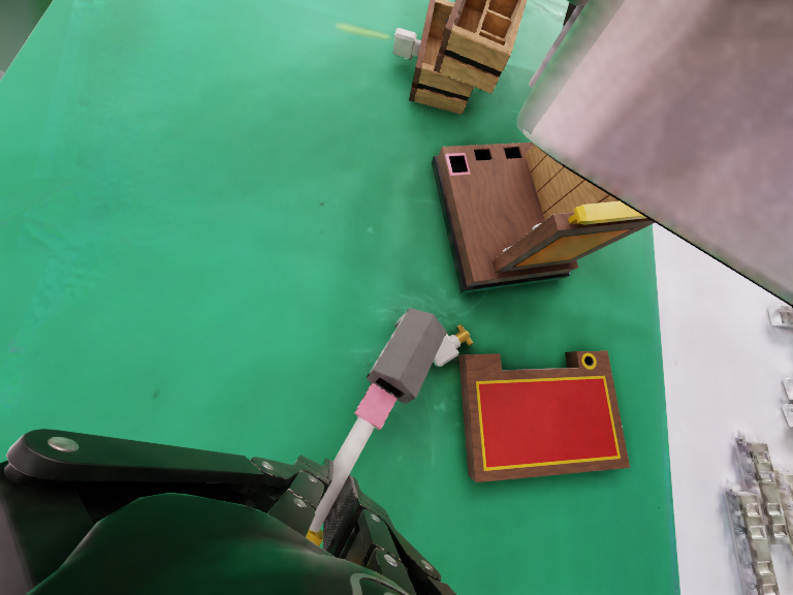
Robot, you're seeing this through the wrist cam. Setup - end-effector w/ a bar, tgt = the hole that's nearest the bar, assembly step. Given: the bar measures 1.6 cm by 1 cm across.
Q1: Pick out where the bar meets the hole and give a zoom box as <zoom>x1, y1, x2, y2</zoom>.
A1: <zoom>320, 330, 470, 480</zoom>
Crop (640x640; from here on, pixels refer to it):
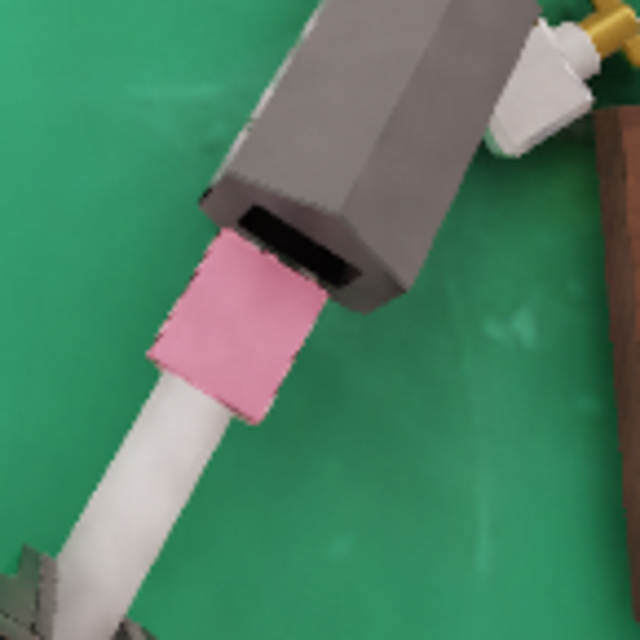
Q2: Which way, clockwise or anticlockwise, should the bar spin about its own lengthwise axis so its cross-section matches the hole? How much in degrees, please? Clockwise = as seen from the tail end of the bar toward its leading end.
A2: Clockwise, 4 deg
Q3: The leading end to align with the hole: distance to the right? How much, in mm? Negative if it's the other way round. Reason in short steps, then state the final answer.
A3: Leading end at [271, 262], hole at [298, 247]
Gap along the axis ≈ 3.7 mm
Pushed straight in, it lands at [285, 238]
Its miss has a component of 16.1 px to the left
Scale that way ≈ 7.61 px/mm
Offset = 16.1 / 7.61 = 2.1 mm
=> 2.1
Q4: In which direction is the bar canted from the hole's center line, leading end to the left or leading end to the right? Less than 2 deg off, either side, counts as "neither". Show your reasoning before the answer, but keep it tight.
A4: Leading end at [271, 262]
30 mm back along its center line: [146, 486]
If it were straight, that would be at [149, 484]
The difference has a component of 1.9 px to the left
At about 8.51 px/mm, that's 1.9 / 8.51 = 0.2 mm
Its tail end leans asin(0.2 / 30) = 0° that way
=> neither
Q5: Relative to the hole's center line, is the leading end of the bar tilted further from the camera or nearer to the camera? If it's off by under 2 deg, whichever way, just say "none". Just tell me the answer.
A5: Nearer
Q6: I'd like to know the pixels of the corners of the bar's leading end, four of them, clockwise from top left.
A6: [222, 225], [331, 290], [318, 297], [216, 235]
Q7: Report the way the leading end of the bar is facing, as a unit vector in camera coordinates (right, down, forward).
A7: [0.48, -0.76, 0.43]
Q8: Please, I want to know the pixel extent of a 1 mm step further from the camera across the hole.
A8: 2.6
